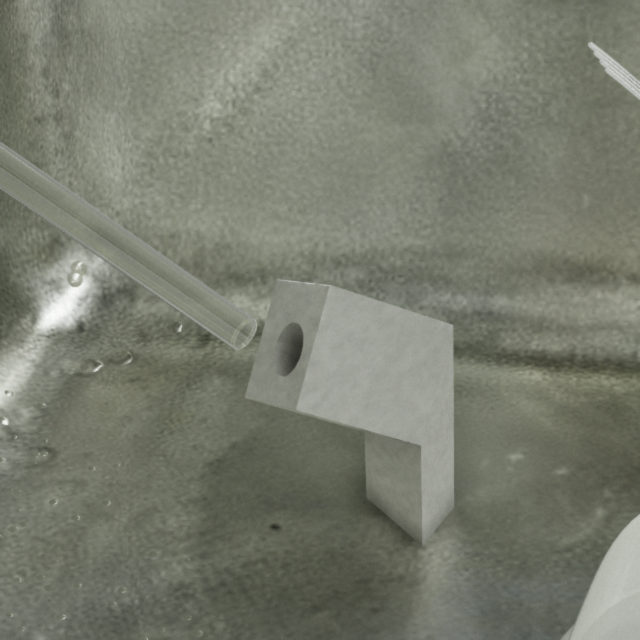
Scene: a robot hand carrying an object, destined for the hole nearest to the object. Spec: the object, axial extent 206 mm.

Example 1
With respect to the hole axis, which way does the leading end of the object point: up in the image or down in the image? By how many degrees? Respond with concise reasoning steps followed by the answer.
Leading end at (245, 334)
50 mm back along its center line: (102, 236)
If it were straight, that would be at (80, 285)
The difference has a component of 53.1 px up in the image
At about 3.86 px/mm, that's 53.1 / 3.86 = 13.8 mm
Its tail end leans asin(13.8 / 50) = 16° that way, so its leading end points down in the image
So: down, 16 deg

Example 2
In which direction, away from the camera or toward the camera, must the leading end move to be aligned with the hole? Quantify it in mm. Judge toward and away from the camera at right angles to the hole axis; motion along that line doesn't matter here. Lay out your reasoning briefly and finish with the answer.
Leading end at (245, 334), hole at (288, 349)
Gap along the axis ≈ 16.8 mm
Pushed straight in, it lands at (297, 350)
Its miss has a component of 8.7 px toward the camera
Scale that way ≈ 1.73 px/mm
Offset = 8.7 / 1.73 = 5.0 mm
So: away, 5.0 mm
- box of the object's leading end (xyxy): [232, 318, 257, 351]
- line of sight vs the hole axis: 62 deg
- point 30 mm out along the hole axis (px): (195, 321)
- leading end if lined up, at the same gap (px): (236, 333)
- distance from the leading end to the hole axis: 5.0 mm
